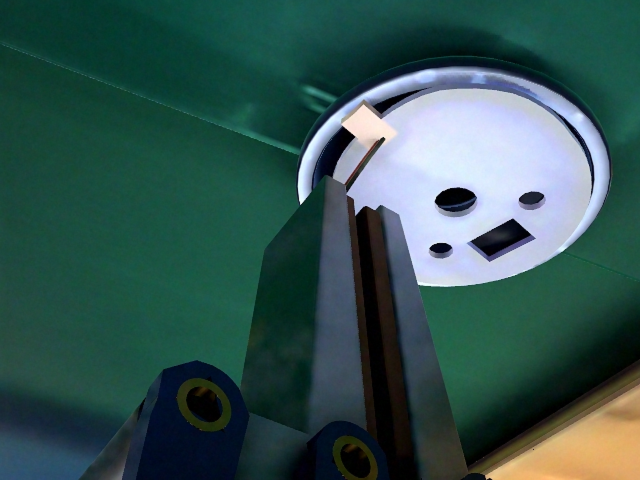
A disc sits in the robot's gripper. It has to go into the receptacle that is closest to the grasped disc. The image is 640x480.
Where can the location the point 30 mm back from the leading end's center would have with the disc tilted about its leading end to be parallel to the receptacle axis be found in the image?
(454, 311)
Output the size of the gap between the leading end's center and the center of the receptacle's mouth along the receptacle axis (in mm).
3.6 mm
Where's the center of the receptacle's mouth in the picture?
(448, 195)
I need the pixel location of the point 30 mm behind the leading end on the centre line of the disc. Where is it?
(455, 309)
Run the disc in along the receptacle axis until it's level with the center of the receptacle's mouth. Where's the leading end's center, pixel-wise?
(447, 180)
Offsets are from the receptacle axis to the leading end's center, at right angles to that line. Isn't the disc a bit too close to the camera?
Yes
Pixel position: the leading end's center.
(447, 193)
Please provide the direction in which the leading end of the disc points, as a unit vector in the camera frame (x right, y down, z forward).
[0.07, -0.75, 0.66]
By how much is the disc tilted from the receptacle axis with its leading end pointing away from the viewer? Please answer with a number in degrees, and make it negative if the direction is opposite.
1.1
